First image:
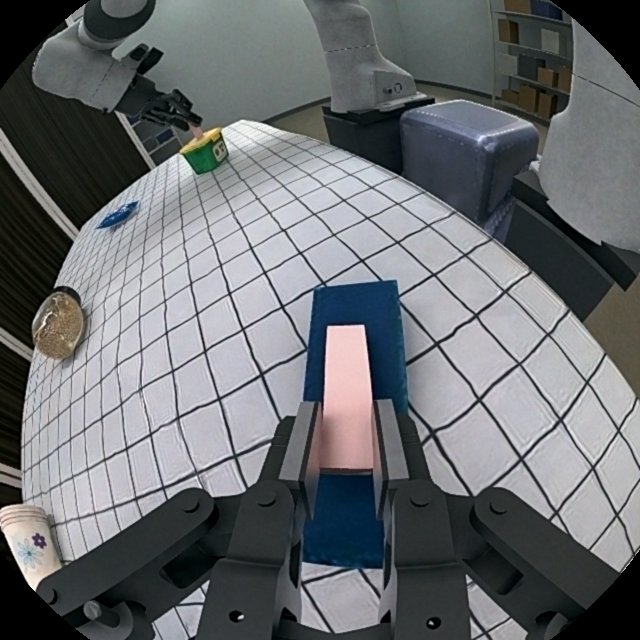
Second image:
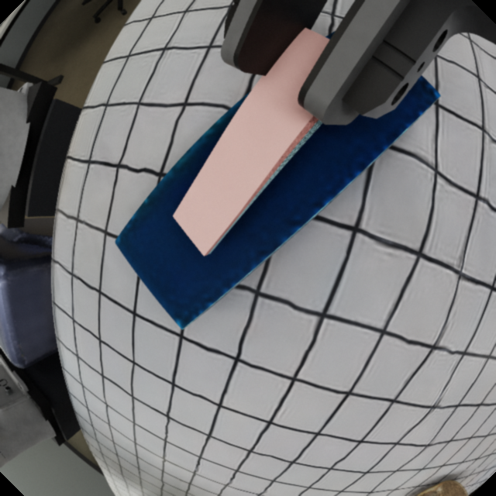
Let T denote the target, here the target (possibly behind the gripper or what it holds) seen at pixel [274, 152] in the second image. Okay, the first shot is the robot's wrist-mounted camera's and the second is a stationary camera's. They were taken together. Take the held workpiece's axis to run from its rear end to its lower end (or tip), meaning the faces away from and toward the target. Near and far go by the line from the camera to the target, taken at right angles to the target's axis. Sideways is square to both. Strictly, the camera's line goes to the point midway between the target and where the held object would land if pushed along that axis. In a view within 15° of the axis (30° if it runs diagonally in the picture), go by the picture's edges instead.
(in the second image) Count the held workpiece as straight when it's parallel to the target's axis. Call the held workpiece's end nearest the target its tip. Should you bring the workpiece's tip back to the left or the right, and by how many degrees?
The left, 15.3°

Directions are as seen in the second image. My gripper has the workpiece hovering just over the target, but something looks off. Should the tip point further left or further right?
Further left.

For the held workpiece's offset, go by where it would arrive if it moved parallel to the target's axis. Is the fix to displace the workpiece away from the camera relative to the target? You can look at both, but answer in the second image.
Yes

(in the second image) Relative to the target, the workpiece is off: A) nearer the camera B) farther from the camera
A

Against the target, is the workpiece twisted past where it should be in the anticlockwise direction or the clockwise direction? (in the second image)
anticlockwise

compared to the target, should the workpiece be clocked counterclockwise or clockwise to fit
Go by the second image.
clockwise

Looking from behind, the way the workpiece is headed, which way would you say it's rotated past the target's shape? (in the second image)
Counterclockwise.

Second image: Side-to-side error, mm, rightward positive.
-3.2 mm
